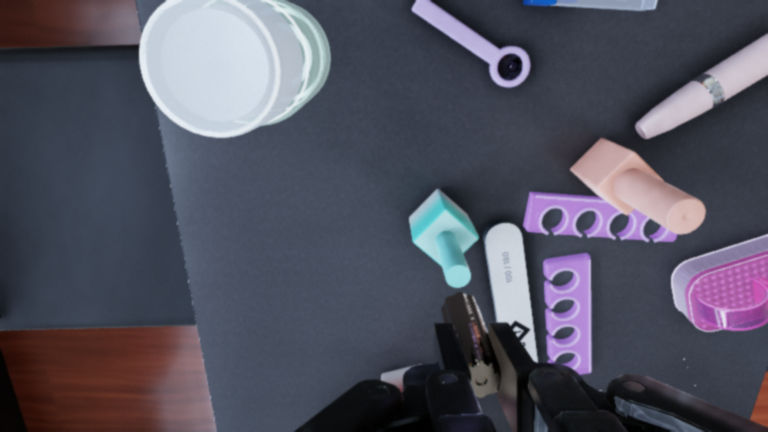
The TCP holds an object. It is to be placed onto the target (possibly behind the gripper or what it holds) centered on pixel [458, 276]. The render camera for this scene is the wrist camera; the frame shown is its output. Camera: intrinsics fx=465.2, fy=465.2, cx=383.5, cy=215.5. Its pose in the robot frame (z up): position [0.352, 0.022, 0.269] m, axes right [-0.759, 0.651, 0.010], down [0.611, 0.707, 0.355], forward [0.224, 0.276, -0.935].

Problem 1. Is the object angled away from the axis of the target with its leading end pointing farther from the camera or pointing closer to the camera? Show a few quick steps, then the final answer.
If it were straight, the object would be seen about 33° from end-on
It's seen about 32° from end-on
Its tail end leans 33 - 32 = 1° closer to the camera, so its leading end points farther from the camera
Answer: farther
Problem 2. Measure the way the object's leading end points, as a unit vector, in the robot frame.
[0.01, 0.02, -1.00]
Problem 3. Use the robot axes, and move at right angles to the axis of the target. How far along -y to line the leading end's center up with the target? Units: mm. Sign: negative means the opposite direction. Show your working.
Move right ≈ 3.6 mm, along [-0.93, 0.38, 0.00]
Move farther from the camera ≈ -0.4 mm, along [0.38, 0.93, 0.00]
y: 3.6 × 0.38 + -0.4 × 0.93 = 1.0 mm
Answer: -1.0
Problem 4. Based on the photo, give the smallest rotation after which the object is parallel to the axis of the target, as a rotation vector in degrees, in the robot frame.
[-1, 1, 0]
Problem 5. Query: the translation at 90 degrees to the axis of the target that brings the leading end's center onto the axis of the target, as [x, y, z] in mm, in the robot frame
[-3.5, 1.0, 0.0]
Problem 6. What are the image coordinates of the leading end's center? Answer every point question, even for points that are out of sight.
(459, 308)
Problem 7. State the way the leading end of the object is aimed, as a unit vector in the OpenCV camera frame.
[0.00, -0.33, 0.94]
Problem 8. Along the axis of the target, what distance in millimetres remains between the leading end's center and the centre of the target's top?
25.0 mm
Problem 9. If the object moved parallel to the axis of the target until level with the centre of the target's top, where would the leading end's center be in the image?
(450, 279)
